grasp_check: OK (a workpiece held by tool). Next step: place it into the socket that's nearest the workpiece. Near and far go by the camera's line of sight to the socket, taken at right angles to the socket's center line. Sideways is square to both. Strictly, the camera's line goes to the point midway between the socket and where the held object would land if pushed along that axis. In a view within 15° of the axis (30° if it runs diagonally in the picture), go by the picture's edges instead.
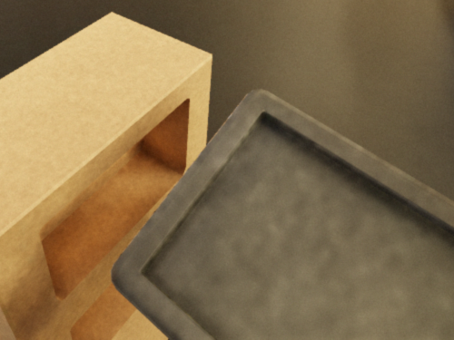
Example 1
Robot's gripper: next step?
Tilt the workpiece's back end 4 degrees up in the image and 6 degrees closer to the camera, pivoting on its leading end. Roll it 20 degrees clockwise, as seen from its back end. Shift the workpiece 8.2 mm down in the image and 4.6 mm farther from the camera. Then push it straight in.

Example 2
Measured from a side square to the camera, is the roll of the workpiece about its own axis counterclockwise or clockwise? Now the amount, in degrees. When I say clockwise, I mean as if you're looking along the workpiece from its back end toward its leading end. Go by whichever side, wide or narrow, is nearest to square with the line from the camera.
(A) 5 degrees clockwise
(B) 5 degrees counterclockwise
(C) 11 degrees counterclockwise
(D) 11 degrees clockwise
D

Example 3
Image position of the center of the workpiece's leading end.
(189, 193)

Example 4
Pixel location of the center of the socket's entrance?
(127, 195)

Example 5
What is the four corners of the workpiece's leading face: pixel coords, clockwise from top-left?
(253, 83), (249, 136), (130, 293), (100, 276)

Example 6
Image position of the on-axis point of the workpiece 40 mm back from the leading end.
(363, 323)

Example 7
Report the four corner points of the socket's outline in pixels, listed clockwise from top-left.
(35, 232), (189, 96), (187, 171), (58, 304)

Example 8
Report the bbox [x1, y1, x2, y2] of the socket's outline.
[35, 96, 189, 304]

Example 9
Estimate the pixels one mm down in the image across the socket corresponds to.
4.2

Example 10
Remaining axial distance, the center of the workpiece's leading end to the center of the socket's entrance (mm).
14.8 mm

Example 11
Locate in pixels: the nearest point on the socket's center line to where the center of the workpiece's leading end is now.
(176, 229)

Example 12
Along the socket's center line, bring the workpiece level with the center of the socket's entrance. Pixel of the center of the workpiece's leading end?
(138, 161)
